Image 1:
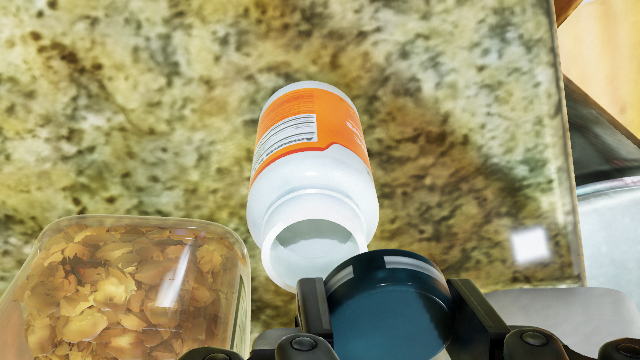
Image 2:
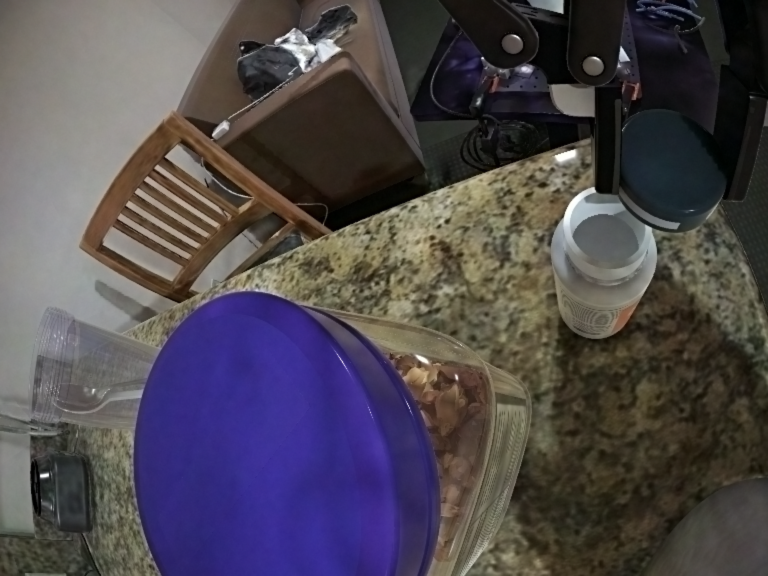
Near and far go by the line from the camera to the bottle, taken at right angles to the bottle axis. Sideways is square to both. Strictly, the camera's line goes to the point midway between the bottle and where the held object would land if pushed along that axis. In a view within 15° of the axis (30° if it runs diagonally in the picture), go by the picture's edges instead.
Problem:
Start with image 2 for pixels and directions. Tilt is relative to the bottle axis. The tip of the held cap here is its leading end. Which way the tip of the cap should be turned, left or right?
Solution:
It should be turned to the right.
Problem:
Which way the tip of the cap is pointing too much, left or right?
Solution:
It points too much to the left.
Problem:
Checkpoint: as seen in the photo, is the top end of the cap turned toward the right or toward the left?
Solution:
right
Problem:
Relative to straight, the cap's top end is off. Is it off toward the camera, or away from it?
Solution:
toward
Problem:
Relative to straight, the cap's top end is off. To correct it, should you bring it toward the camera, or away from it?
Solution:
away
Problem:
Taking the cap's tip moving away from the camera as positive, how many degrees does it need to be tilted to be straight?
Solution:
-3°
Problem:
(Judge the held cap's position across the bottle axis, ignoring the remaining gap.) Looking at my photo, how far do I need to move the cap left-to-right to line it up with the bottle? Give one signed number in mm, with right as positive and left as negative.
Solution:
-18 mm
